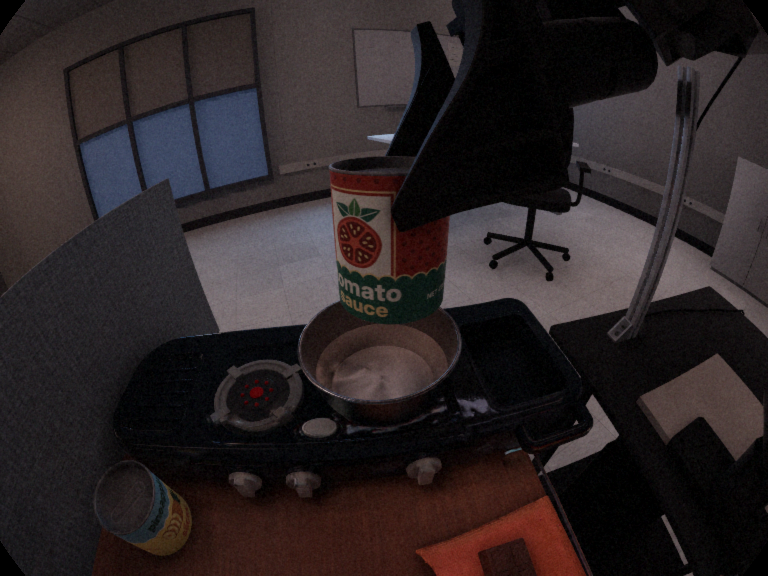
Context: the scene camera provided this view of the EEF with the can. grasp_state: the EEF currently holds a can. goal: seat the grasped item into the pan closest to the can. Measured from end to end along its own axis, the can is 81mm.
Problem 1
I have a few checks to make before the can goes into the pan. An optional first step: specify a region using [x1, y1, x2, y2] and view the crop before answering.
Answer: [160, 70, 590, 500]
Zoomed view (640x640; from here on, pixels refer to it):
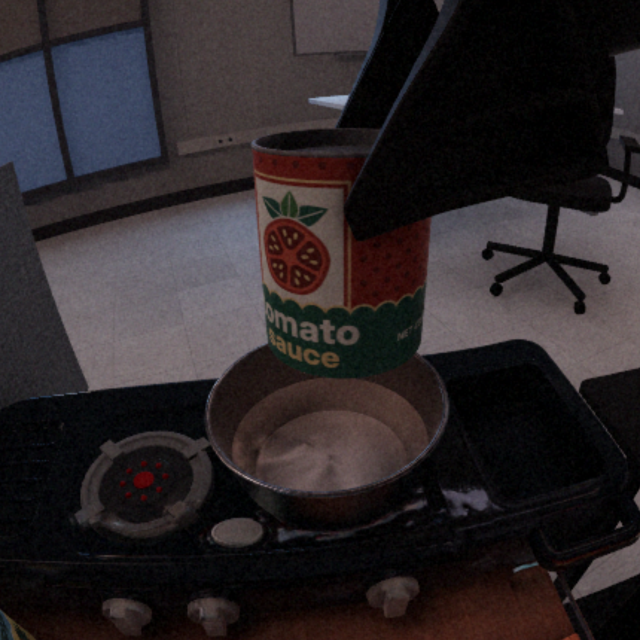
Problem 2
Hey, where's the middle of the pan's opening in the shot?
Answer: (325, 397)
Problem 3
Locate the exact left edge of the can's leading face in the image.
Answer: (267, 336)
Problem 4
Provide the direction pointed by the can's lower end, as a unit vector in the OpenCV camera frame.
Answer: [0.01, 0.86, 0.51]
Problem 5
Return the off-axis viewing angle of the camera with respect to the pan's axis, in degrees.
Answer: 49
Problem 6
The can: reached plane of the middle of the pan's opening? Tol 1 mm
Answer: No
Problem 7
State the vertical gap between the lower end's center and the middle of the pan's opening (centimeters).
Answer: 4.0
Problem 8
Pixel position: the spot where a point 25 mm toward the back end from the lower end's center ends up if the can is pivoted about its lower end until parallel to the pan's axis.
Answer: (341, 281)
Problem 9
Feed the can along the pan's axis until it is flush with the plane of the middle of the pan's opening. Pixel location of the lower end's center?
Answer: (347, 403)
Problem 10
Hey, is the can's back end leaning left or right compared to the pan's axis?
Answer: Right
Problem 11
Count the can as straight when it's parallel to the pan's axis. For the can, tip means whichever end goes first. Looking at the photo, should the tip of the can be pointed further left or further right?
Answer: It should be pointed further right.
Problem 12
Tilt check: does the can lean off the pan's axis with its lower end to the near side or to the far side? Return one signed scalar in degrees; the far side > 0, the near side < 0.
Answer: -2
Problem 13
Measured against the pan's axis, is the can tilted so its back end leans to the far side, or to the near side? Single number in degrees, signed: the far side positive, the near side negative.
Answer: 2
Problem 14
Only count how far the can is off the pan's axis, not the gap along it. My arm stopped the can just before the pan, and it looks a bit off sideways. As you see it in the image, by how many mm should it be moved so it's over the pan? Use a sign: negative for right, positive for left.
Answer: +11 mm
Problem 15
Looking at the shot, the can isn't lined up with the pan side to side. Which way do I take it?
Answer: Left
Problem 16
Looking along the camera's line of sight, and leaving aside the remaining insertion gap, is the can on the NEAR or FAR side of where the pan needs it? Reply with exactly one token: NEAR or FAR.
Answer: NEAR
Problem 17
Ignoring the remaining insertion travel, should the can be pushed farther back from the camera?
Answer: Yes.
